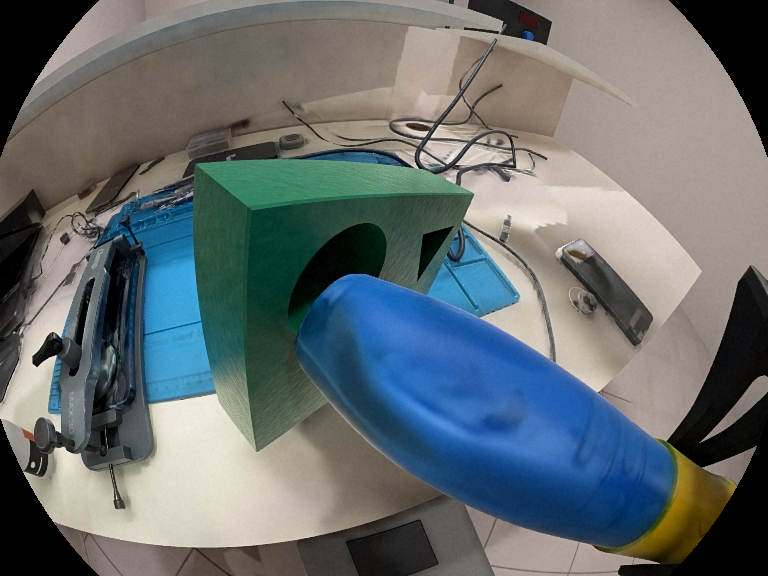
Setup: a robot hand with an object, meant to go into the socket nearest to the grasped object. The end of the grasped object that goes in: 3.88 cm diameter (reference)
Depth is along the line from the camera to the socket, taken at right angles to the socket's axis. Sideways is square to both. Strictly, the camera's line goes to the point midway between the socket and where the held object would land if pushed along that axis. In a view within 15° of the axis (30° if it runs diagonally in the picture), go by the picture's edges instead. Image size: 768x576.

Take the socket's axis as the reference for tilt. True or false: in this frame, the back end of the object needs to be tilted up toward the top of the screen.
False
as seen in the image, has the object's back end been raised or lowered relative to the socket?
it's been raised.
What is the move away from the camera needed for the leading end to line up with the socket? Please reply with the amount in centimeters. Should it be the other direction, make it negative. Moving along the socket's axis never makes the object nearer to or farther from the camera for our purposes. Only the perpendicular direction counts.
0.39
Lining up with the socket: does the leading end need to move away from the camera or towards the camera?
away
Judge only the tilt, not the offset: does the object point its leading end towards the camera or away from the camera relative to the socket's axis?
towards
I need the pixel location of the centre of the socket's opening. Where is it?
(342, 284)
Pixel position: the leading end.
(329, 318)
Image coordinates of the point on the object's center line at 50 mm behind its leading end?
(491, 423)
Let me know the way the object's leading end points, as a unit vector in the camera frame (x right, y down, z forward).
[-0.81, -0.49, 0.32]
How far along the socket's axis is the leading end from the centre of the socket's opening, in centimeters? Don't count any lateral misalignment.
0.55 cm
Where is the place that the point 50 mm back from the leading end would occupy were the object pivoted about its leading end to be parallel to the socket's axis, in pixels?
(482, 438)
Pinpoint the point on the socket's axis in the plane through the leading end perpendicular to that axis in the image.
(356, 295)
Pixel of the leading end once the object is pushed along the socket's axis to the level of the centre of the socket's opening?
(316, 306)
